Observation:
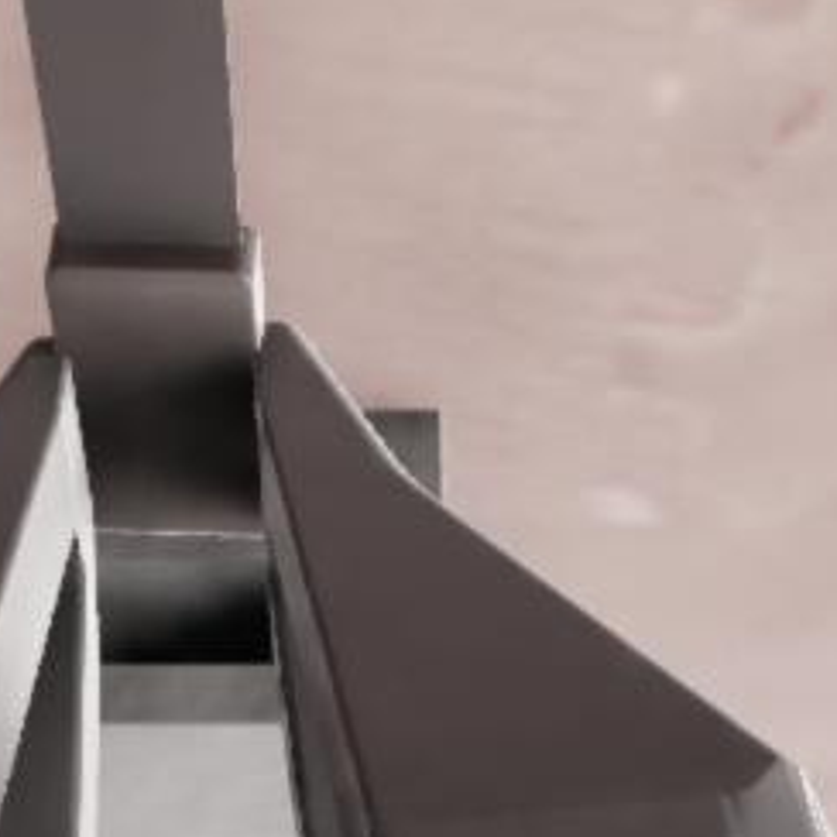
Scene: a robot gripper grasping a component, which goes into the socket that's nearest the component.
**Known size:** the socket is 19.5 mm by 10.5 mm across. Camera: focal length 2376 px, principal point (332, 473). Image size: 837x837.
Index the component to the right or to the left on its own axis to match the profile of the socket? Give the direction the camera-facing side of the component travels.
Right
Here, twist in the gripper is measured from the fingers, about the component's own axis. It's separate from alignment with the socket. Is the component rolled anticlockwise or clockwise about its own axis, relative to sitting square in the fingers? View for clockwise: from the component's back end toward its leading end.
Clockwise
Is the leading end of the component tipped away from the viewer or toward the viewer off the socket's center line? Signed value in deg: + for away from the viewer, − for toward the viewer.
0
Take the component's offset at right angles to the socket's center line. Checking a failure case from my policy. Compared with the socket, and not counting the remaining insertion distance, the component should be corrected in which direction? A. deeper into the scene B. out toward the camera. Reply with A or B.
A
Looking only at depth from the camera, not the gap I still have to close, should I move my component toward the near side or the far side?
Toward the far side.
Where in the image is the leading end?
(181, 511)
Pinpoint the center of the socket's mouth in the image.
(194, 610)
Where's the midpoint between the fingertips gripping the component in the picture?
(168, 397)
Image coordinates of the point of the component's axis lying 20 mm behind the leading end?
(161, 342)
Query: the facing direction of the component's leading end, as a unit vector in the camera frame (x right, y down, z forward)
[0.02, 0.60, 0.80]
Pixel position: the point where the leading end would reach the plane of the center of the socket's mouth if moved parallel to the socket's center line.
(196, 643)
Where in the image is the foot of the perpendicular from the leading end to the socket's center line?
(179, 478)
